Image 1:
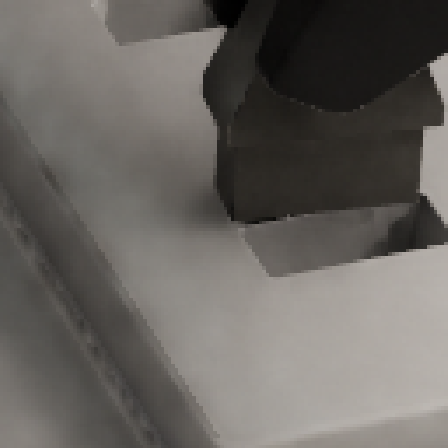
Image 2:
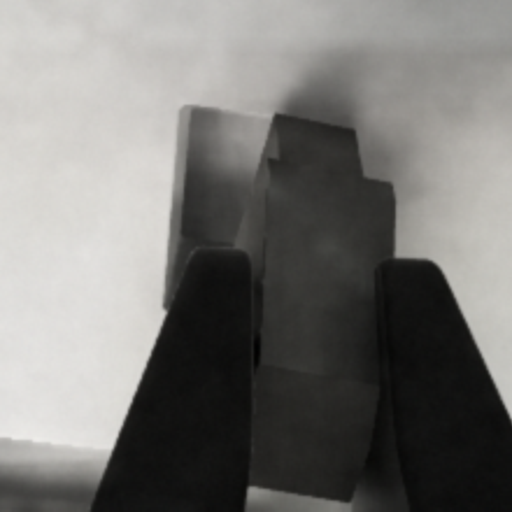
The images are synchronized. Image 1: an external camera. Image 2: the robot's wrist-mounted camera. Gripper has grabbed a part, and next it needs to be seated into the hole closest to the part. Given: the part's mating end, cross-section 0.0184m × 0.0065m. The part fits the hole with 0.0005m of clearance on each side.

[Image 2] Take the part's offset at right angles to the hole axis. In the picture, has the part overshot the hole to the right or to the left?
It has overshot to the right.
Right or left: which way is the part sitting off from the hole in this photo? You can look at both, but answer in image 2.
right
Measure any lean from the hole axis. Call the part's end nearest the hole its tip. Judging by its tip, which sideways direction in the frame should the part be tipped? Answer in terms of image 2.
Right
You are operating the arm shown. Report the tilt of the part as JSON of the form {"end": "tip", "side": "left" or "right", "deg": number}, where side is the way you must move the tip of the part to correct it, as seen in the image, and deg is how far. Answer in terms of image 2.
{"end": "tip", "side": "right", "deg": 7}
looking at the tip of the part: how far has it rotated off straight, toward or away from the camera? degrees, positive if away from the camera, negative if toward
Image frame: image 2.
+2°
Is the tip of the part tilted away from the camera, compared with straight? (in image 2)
Yes
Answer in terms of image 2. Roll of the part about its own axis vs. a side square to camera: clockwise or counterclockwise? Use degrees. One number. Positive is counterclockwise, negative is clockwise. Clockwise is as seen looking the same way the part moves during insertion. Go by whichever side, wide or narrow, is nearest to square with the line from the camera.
-20
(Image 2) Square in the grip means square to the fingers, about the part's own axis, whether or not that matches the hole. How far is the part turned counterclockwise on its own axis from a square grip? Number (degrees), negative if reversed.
-9
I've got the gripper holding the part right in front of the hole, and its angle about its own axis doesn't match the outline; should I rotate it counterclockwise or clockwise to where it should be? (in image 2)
Rotate it 10° counterclockwise.
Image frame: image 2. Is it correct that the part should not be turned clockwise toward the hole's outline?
Yes
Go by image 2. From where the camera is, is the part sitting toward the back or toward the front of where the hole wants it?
front
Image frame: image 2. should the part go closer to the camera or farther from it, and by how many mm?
farther from the camera, 1 mm
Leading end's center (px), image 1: (316, 192)
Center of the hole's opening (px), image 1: (347, 233)
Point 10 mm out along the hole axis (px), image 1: (361, 153)
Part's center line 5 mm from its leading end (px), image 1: (319, 149)
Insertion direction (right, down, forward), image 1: [-0.16, 0.75, 0.64]
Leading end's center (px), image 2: (283, 221)
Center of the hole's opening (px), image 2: (218, 216)
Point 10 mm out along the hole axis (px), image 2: (205, 290)
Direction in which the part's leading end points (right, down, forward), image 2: [-0.08, -0.41, 0.91]
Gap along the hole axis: 1 mm
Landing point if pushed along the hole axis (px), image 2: (284, 213)
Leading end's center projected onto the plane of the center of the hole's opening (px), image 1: (315, 201)
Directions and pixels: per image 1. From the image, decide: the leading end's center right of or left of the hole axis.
Left
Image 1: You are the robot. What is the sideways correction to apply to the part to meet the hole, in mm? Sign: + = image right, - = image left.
+4 mm
